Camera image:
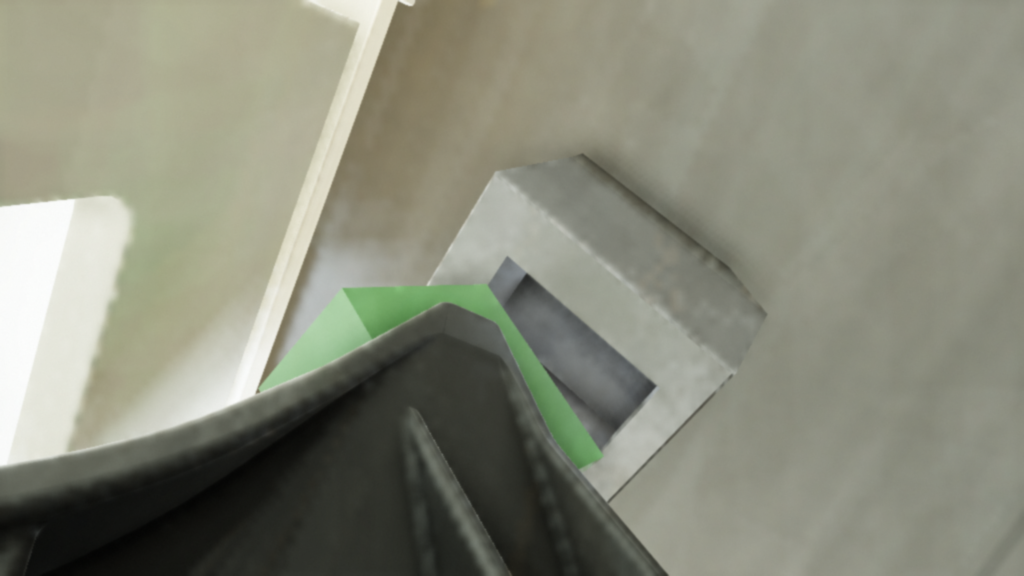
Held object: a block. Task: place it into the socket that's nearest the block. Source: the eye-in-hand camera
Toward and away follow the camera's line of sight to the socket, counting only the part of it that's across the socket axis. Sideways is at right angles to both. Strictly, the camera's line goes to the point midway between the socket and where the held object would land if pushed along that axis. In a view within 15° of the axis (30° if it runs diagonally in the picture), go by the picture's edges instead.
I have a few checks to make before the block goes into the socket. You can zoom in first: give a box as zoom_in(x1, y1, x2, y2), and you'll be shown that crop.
zoom_in(290, 126, 740, 576)
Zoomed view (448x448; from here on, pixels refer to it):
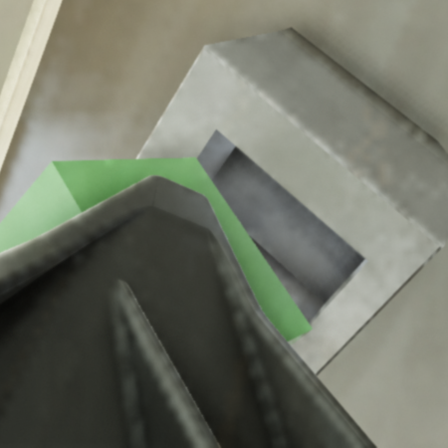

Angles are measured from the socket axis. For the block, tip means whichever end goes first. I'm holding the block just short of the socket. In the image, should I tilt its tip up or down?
Up

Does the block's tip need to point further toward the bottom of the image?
No

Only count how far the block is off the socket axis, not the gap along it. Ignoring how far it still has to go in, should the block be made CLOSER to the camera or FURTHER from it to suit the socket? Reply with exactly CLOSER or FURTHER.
CLOSER

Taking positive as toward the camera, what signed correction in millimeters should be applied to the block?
+3.5 mm

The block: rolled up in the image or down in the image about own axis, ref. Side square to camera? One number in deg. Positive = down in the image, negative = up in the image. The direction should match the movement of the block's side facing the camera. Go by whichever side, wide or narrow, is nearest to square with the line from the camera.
-21.3

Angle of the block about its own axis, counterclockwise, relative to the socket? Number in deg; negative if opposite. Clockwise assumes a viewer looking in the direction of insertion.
-8.3

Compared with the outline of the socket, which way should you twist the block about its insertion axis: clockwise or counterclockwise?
Twist it counterclockwise.
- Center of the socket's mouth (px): (253,239)
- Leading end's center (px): (206,278)
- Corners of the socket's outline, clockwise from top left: (216,129), (368,261), (290,346), (155,220)
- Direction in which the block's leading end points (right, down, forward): [0.55, -0.02, 0.83]
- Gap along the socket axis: 16.1 mm
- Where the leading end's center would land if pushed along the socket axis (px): (243,248)
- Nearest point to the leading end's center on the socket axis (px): (217,268)
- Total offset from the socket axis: 3.5 mm
